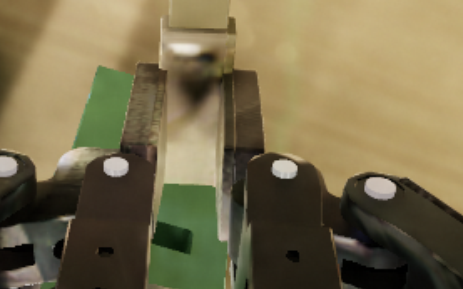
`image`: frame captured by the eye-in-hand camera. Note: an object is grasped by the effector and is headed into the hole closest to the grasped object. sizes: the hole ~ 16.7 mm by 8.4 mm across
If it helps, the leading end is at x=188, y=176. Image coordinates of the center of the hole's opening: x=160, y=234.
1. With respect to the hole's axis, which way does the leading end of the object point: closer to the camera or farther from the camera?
farther

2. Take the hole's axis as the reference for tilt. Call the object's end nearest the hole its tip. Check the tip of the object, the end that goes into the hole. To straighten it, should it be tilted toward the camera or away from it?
Toward the camera

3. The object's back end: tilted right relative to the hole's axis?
no

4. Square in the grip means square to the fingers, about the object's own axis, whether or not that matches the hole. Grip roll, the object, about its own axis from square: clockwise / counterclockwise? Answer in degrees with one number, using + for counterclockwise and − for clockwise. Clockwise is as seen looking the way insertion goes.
2

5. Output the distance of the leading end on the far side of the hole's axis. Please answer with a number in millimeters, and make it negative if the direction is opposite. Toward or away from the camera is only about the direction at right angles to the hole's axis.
-1

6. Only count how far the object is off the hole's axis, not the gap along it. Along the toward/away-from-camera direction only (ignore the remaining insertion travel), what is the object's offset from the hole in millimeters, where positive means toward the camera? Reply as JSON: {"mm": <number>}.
{"mm": 1}

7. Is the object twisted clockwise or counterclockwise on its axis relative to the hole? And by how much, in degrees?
7 deg counterclockwise

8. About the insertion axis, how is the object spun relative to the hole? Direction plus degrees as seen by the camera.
CCW 7°

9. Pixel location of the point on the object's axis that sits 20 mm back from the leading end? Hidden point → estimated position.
x=192, y=111

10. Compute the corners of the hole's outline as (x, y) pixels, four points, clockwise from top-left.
x=131, y=213, x=193, y=231, x=190, y=254, x=126, y=237

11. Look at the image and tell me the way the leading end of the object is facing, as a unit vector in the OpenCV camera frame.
[-0.02, 0.77, 0.64]

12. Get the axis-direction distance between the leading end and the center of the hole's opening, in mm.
23

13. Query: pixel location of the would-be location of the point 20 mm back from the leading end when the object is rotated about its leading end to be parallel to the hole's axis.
x=212, y=113

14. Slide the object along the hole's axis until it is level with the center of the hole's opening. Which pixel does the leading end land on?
x=163, y=239

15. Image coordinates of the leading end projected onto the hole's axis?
x=185, y=170

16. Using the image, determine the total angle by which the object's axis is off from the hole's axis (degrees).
13
